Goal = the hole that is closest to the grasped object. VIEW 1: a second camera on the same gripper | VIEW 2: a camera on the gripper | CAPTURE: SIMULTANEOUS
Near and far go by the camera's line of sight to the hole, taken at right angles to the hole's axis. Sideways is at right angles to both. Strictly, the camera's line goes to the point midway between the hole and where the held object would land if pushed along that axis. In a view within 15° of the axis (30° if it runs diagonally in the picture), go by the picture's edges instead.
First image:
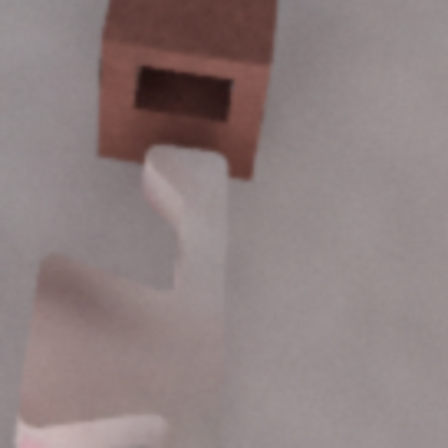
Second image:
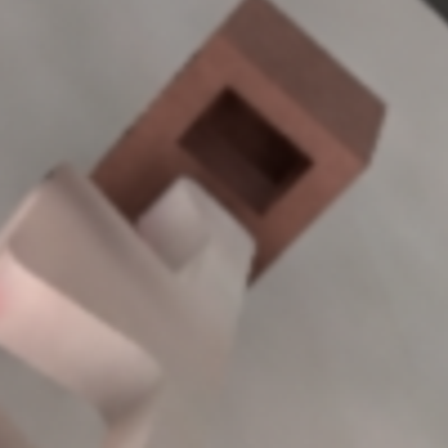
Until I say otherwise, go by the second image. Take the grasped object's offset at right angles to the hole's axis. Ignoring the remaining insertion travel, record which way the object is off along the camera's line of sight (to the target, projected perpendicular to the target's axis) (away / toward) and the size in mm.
Away, 9.8 mm

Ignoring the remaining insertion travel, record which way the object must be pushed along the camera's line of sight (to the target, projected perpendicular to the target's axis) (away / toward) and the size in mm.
Toward, 9.8 mm

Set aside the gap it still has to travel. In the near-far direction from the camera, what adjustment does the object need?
Move it nearer the camera.

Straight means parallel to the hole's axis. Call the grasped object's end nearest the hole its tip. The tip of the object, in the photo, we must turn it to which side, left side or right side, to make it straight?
right

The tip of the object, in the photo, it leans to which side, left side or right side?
left
